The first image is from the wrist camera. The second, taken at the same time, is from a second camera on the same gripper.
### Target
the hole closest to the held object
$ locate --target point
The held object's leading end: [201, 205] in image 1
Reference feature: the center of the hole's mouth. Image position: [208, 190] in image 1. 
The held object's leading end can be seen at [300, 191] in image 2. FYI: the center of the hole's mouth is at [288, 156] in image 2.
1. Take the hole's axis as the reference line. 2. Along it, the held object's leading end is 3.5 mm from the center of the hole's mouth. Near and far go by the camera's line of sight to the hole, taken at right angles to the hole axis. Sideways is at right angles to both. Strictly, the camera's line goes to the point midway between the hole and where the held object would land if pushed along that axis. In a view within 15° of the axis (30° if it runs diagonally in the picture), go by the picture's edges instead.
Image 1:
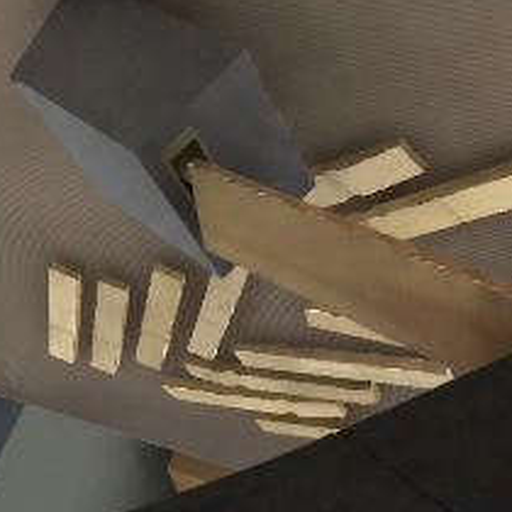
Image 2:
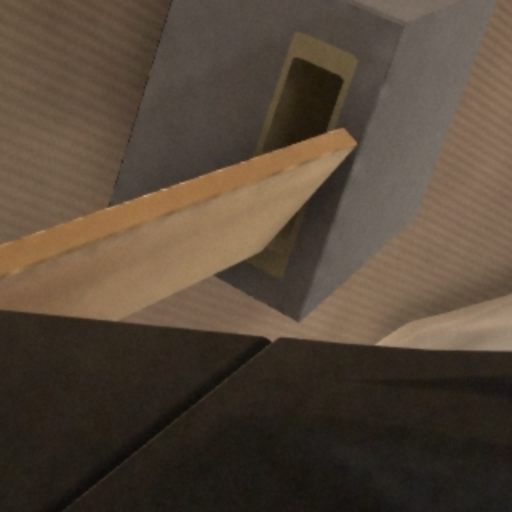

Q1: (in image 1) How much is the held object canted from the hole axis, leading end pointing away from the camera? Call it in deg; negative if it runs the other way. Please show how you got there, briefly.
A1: If it were straight, the held object would be seen about 43° from end-on
It's seen about 46° from end-on
Its tail end leans 46 - 43 = 3° further from the camera, so its leading end points nearer to the camera
=> -3

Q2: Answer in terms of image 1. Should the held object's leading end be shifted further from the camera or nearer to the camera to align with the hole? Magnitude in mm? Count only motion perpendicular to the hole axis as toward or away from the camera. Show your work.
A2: Image 1: leading end at [201, 205], hole at [208, 190]
Image 2: leading end at [300, 191], hole at [288, 156]
Let g be the gap along the axis, d the offset away from image 1's camera, and s the offset downward in image 1
s ≈ 3.0 mm
In image 1 it looks 0.3 mm out along the axis: 0.69 g + 0.73 d - 0.01 s = 0.3
In image 2 it looks 0.7 mm out along the axis: 0.45 g - 0.48 d - 0.75 s = 0.7
Solving: g = 3.5 mm, d = -2.9 mm
=> Further, 2.9 mm

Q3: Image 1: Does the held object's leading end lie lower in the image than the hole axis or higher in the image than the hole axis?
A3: Lower

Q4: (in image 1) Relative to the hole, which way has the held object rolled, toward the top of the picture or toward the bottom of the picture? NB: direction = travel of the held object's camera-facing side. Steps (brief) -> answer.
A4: Across its leading end, its midline runs from [192, 160] to [209, 247]
Matched to the hole, that would run from [178, 171] to [222, 236]
So it's rolled about 21° toward the top of the picture
=> Up

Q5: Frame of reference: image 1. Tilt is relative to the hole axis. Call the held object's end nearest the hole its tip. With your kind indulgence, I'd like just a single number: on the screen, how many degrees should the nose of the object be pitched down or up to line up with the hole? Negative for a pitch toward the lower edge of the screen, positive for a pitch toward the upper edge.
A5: +6°

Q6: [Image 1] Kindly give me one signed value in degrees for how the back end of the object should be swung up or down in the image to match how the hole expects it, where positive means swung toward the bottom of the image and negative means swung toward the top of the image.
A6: +6°
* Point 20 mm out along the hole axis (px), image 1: [275, 231]
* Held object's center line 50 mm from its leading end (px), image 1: [414, 299]
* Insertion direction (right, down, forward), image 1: [-0.66, -0.40, 0.64]
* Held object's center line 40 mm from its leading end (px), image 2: [70, 287]
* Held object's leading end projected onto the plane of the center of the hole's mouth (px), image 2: [312, 183]
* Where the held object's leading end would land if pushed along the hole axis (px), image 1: [190, 198]

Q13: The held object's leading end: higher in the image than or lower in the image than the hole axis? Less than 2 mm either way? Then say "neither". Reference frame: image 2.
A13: Lower
